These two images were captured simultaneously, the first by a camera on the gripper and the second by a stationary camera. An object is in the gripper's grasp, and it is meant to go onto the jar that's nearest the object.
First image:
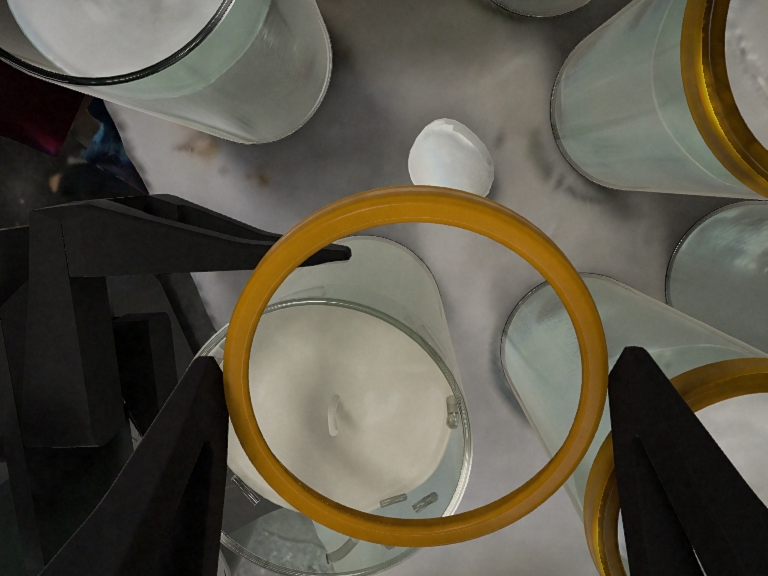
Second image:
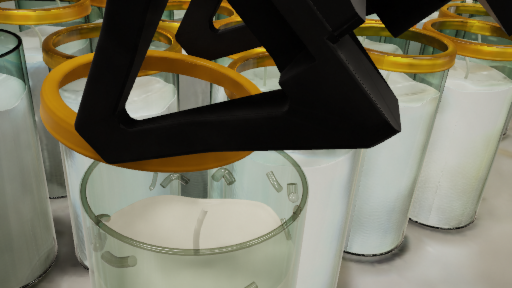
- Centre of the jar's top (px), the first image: (319, 446)
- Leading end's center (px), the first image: (413, 369)
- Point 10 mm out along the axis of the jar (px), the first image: (313, 466)
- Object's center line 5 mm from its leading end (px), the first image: (413, 379)
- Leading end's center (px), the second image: (159, 112)
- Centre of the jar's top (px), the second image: (197, 176)
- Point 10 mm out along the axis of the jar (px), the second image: (197, 148)
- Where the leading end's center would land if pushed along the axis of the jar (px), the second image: (160, 135)
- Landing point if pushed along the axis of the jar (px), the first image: (412, 356)

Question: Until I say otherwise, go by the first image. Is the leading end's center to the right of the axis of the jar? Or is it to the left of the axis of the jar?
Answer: Right

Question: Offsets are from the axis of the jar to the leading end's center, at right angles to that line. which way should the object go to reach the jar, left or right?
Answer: left

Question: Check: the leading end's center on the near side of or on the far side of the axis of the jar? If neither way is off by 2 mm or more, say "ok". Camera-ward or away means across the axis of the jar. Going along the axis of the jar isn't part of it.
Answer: Near side

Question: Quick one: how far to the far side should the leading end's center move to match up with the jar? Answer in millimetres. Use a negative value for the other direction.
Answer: +25.2

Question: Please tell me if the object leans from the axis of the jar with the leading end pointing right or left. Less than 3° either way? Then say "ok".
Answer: ok

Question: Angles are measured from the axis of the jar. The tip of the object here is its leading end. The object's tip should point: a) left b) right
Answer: b

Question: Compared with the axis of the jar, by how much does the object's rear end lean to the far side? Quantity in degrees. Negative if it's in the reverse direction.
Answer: +6

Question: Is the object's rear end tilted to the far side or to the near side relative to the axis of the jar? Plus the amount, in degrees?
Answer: Far side, 6°
